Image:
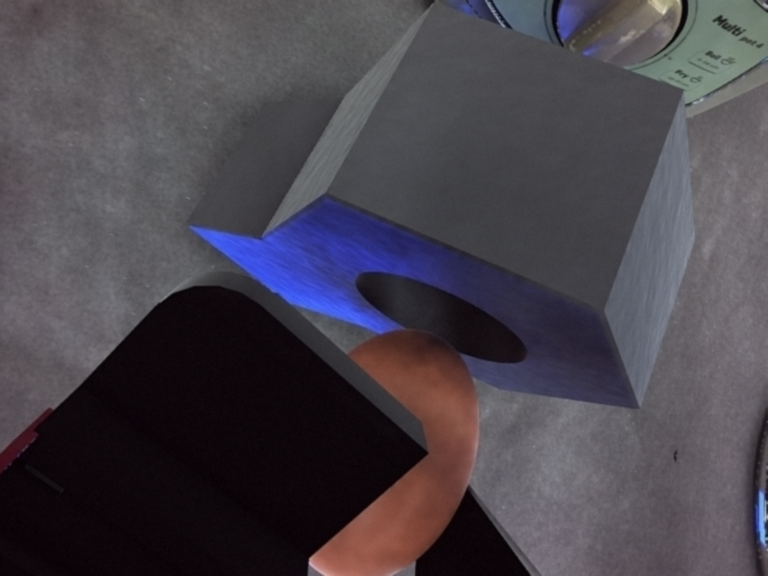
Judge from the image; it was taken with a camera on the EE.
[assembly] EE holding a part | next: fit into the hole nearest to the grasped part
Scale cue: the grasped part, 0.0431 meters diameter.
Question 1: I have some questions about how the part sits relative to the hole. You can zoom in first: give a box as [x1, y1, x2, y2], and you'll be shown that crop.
[170, 116, 630, 576]
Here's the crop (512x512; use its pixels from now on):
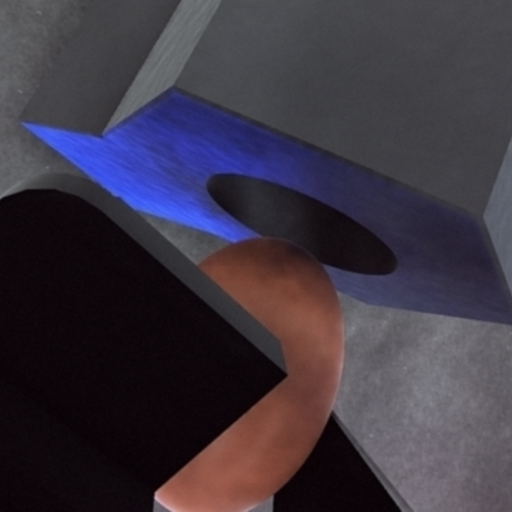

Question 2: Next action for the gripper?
Tilt the part's tail end 4° further from the camera, pivoting on its leading end. Then push it straight in.
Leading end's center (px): (293, 246)
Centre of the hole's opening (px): (297, 227)
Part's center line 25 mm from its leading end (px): (248, 343)
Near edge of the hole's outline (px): (311, 197)
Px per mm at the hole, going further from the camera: 1.1
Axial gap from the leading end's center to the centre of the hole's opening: 4.6 mm
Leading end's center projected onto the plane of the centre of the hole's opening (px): (301, 228)
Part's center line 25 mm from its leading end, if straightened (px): (248, 344)
